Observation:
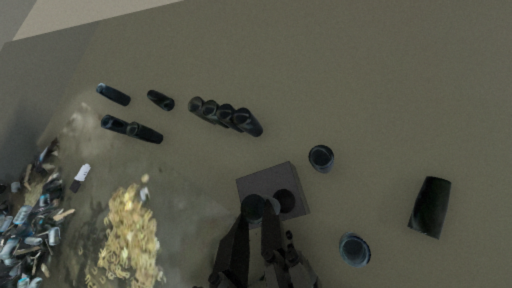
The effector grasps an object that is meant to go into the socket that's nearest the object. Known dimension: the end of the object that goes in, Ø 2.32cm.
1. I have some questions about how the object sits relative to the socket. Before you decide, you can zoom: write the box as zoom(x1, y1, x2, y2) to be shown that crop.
zoom(210, 150, 310, 250)
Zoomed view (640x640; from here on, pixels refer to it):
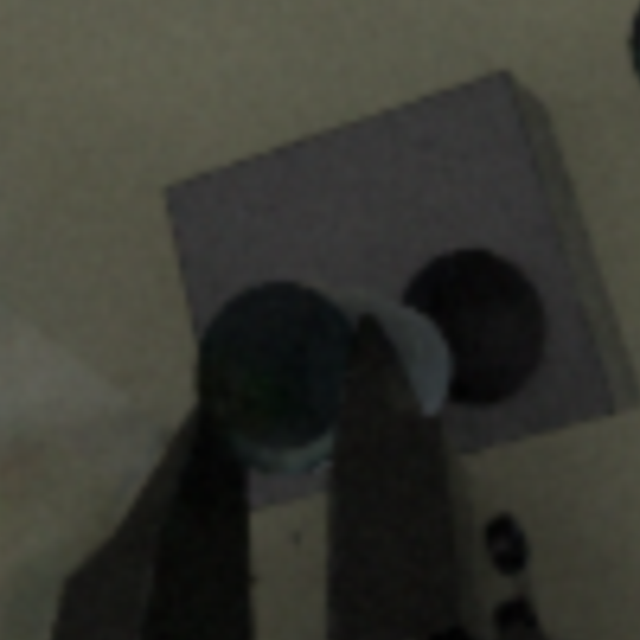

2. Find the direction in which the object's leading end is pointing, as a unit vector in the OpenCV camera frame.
[0.35, 0.25, 0.90]

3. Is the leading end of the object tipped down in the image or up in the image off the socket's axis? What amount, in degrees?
1° up

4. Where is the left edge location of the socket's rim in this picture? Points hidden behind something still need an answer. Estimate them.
(397, 326)

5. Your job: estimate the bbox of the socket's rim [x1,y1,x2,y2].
[397, 248, 547, 406]

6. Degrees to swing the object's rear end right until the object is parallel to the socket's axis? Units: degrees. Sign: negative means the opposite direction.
0

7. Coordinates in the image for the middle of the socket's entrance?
(470, 326)

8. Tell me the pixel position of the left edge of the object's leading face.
(339, 366)

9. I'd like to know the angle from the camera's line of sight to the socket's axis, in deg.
13

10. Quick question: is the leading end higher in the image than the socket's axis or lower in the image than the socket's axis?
lower

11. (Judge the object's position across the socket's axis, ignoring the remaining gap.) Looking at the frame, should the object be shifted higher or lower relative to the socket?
Higher

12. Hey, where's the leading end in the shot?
(395, 366)

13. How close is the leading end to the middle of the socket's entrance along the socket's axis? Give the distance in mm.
Unclear when looking along the axis: probably 0 to 18 mm. A look from the side would help.

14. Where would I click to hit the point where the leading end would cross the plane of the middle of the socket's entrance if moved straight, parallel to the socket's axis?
(398, 366)

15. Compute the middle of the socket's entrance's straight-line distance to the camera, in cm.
22.5 cm

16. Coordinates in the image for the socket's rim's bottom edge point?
(473, 407)
